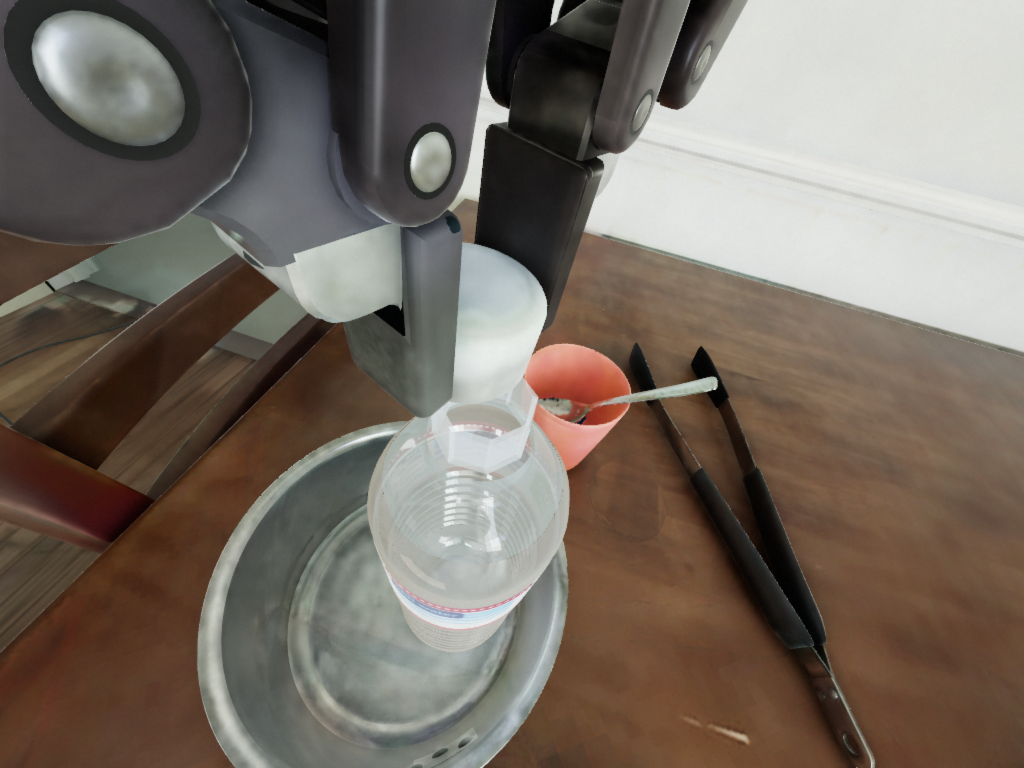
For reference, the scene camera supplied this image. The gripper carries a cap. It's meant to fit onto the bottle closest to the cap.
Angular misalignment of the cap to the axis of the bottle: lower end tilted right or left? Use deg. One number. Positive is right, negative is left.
-5.1
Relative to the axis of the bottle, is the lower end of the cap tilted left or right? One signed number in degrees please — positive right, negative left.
-5.1
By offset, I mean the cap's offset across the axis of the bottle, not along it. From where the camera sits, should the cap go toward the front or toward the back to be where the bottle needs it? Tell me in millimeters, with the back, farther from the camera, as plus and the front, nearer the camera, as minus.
-6.0 mm
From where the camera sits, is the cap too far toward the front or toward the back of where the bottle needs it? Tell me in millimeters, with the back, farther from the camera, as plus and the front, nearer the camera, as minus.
+6.0 mm
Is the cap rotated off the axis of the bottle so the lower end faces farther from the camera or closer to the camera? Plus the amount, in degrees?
3.7° farther
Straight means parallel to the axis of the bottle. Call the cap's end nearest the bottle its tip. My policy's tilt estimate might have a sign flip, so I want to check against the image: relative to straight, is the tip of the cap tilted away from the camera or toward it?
The tip is tilted away from the camera.
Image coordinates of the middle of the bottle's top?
(486, 398)
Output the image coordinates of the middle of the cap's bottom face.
(461, 347)
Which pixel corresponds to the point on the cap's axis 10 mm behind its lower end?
(467, 313)
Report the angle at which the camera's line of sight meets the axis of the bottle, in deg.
38.9
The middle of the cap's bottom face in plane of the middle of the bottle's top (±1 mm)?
no
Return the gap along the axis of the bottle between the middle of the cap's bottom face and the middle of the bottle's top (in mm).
9.6
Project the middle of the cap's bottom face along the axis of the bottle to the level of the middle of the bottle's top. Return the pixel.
(459, 376)
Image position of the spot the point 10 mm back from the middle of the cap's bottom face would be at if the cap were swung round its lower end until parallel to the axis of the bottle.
(463, 310)
